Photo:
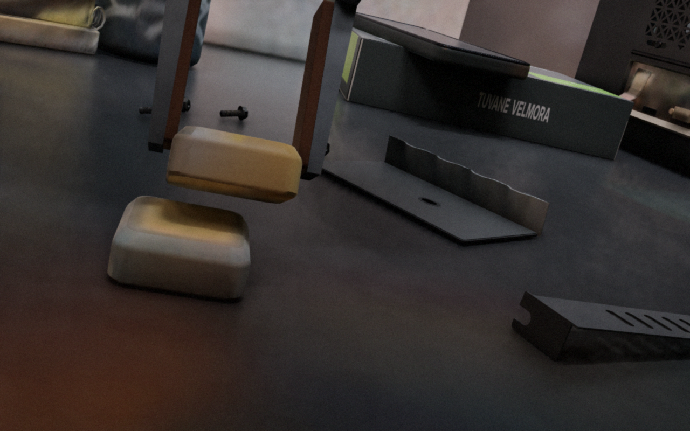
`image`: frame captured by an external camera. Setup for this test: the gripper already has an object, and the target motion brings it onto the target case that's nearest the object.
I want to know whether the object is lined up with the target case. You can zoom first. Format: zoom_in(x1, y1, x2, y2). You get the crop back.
zoom_in(50, 80, 360, 390)
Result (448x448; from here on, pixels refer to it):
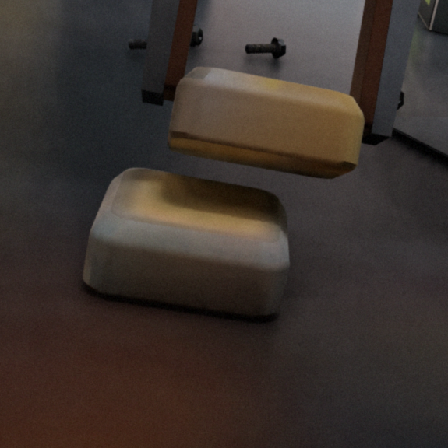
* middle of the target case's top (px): [199, 201]
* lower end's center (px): [257, 160]
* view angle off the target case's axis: 71°
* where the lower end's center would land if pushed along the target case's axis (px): [250, 194]
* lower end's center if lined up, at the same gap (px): [206, 165]
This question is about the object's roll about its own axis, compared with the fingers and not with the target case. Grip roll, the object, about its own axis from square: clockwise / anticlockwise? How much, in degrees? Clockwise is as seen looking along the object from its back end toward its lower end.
0°
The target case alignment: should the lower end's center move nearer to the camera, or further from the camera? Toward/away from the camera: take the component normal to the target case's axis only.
nearer
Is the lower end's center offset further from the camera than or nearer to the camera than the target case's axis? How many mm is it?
9.5 mm further
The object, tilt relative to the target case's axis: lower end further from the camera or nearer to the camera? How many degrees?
22° nearer
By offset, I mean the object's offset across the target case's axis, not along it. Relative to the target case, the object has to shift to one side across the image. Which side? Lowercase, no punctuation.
left
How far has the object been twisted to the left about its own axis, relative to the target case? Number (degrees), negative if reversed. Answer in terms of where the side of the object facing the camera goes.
-1
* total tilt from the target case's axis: 22°
